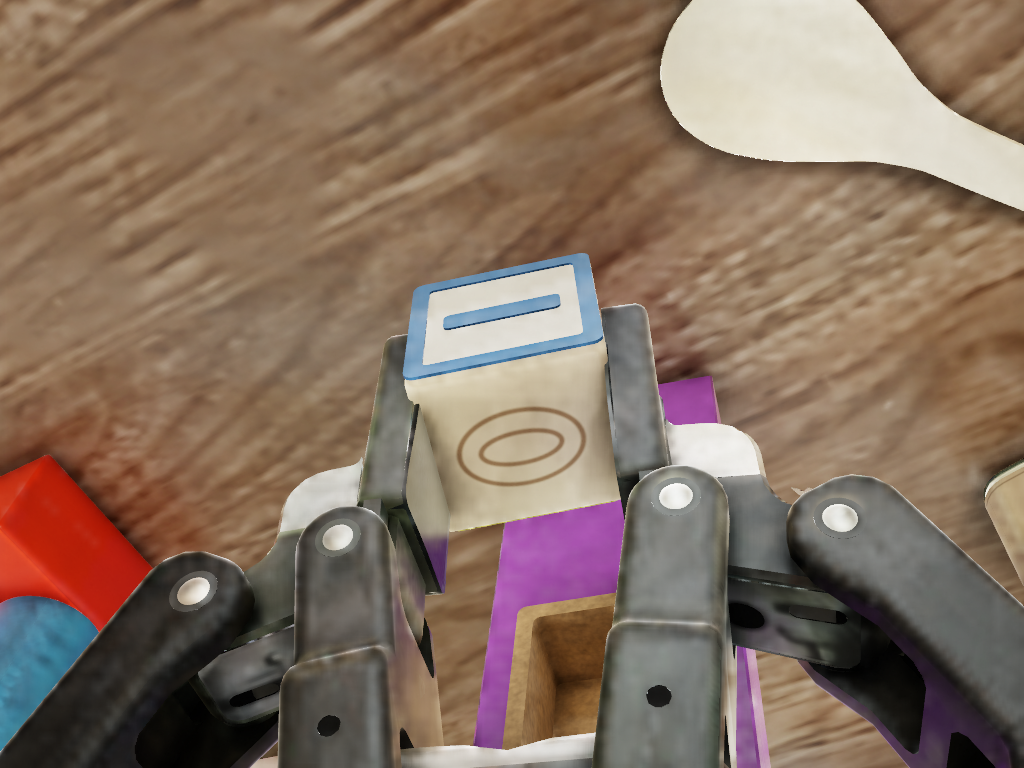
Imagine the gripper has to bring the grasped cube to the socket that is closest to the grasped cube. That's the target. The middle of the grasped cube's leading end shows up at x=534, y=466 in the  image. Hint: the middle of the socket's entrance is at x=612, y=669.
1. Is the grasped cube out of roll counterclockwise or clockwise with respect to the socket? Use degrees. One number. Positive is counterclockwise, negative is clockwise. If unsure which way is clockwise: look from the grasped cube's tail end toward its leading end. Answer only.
6
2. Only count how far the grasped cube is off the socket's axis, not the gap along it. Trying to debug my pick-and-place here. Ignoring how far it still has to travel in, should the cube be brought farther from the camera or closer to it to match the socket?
Closer
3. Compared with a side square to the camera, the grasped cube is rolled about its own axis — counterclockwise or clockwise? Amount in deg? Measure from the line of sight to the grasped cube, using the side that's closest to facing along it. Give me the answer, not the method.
clockwise, 6 deg
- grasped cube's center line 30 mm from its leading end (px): x=497, y=311
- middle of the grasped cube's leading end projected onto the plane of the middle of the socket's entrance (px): x=581, y=616
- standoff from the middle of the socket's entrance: 35 mm
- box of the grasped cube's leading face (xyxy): [446, 402, 630, 538]
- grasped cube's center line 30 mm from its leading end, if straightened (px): x=486, y=313
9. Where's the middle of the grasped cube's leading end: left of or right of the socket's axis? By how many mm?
left, 3 mm
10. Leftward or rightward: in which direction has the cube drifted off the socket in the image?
Leftward
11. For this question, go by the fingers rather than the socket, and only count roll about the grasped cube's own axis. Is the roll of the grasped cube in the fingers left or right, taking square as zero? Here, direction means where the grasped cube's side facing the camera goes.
right
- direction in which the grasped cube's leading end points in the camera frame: [0.20, 0.84, 0.51]
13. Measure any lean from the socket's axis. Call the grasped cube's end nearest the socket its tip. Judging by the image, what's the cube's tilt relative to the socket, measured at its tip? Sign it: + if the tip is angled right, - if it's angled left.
-3°
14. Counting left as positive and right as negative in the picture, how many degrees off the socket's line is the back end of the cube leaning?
-3°
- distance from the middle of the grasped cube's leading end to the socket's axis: 15 mm
